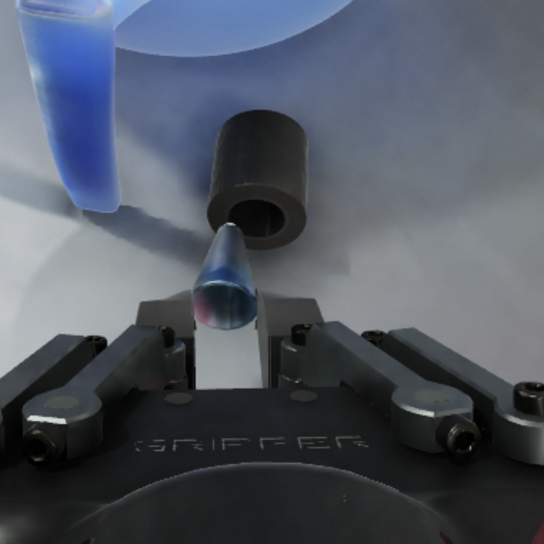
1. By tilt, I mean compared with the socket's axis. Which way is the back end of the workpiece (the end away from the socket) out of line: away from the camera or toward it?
Toward it
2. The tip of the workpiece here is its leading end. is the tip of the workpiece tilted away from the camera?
yes
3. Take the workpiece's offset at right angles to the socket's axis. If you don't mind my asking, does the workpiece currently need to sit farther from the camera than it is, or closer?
farther
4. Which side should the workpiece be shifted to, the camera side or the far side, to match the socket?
The far side, 6.9 mm.
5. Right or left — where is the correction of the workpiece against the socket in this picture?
Right
